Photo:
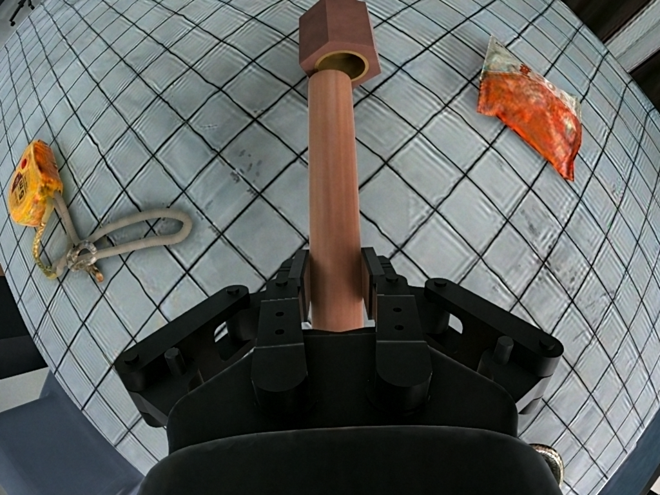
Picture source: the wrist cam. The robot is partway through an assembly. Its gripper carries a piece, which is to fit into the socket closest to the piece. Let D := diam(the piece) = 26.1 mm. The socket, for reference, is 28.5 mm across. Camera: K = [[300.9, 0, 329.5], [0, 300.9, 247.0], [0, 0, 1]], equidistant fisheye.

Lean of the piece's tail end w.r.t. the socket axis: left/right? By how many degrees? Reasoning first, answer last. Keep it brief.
Leading end at (329, 81)
50 mm back along its center line: (332, 152)
If it were straight, that would be at (334, 153)
The difference has a component of 2.0 px left
At about 1.82 px/mm, that's 2.0 / 1.82 = 1.1 mm
Its tail end leans asin(1.1 / 50) = 1° that way, so its leading end points right
Answer: 1° left
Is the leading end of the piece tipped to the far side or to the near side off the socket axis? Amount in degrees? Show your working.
If it were straight, the piece would be seen about 53° from end-on
It's seen about 51° from end-on
Its tail end leans 53 - 51 = 2° to the near side, so its leading end points to the far side
Answer: 2° to the far side
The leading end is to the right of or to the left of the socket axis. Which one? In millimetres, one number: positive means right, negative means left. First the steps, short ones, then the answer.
Leading end at (329, 81), socket at (341, 67)
Gap along the axis ≈ 5.0 mm
Pushed straight in, it lands at (329, 75)
Its miss has a component of 12.9 px left
Scale that way ≈ 1.64 px/mm
Offset = 12.9 / 1.64 = 7.9 mm
Answer: -7.9
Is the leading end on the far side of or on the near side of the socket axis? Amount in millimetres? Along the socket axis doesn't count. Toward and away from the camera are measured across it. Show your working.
Leading end at (329, 81), socket at (341, 67)
Gap along the axis ≈ 5.0 mm
Pushed straight in, it lands at (329, 75)
Its miss has a component of 6.8 px to the far side
Scale that way ≈ 0.97 px/mm
Offset = 6.8 / 0.97 = 7.0 mm
Answer: 7.0 mm to the far side
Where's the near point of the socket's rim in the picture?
(340, 52)
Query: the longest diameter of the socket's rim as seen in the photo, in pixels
47
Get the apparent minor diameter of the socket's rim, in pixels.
28
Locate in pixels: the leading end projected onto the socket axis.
(342, 73)
